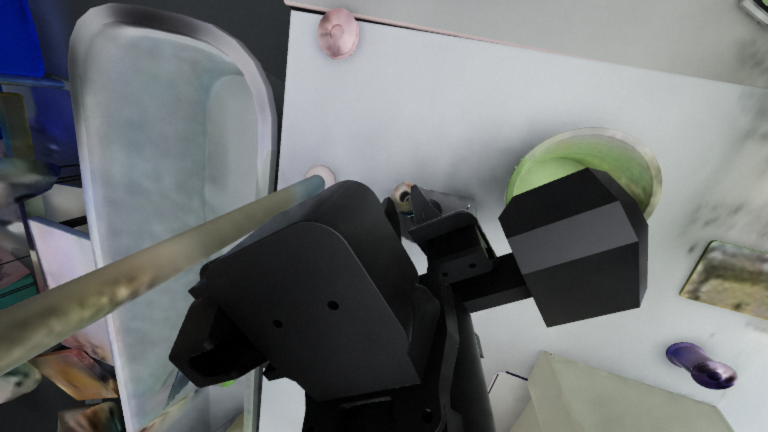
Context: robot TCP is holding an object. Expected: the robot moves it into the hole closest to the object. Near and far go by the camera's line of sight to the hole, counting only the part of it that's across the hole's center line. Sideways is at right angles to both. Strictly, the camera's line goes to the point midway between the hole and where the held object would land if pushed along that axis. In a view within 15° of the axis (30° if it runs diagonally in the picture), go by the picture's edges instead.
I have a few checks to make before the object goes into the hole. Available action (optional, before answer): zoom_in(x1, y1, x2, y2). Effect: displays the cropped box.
zoom_in(370, 150, 470, 250)
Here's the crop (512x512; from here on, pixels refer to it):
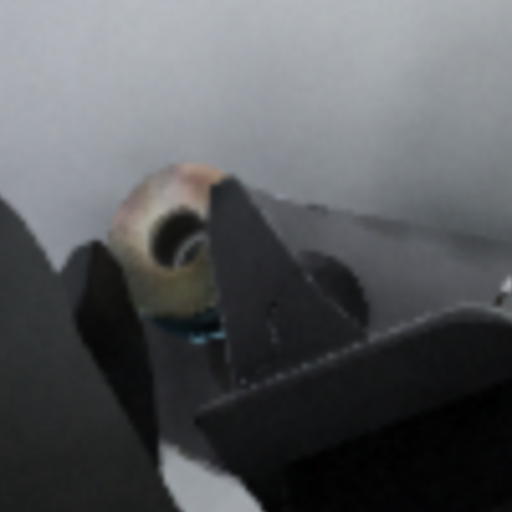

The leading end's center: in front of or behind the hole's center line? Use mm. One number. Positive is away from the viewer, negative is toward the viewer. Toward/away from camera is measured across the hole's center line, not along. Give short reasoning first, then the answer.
Leading end at (207, 266), hole at (284, 329)
Gap along the axis ≈ 3.3 mm
Pushed straight in, it lands at (218, 274)
Its miss has a component of 85.9 px away from the viewer
Scale that way ≈ 5.72 px/mm
Offset = 85.9 / 5.72 = 15.0 mm
=> 15.0

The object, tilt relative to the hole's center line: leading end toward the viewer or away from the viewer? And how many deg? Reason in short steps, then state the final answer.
If it were straight, the object would be seen about 37° from end-on
It's seen about 32° from end-on
Its tail end leans 37 - 32 = 5° toward the viewer, so its leading end points away from the viewer
=> away, 5 deg

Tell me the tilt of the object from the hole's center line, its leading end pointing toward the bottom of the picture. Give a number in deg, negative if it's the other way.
-4
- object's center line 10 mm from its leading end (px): (175, 245)
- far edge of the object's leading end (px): (157, 224)
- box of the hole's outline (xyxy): [207, 249, 366, 411]
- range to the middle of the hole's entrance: 20.6 cm
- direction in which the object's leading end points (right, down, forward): [0.52, 0.24, 0.82]
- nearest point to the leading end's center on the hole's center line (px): (274, 320)
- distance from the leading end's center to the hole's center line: 15.0 mm
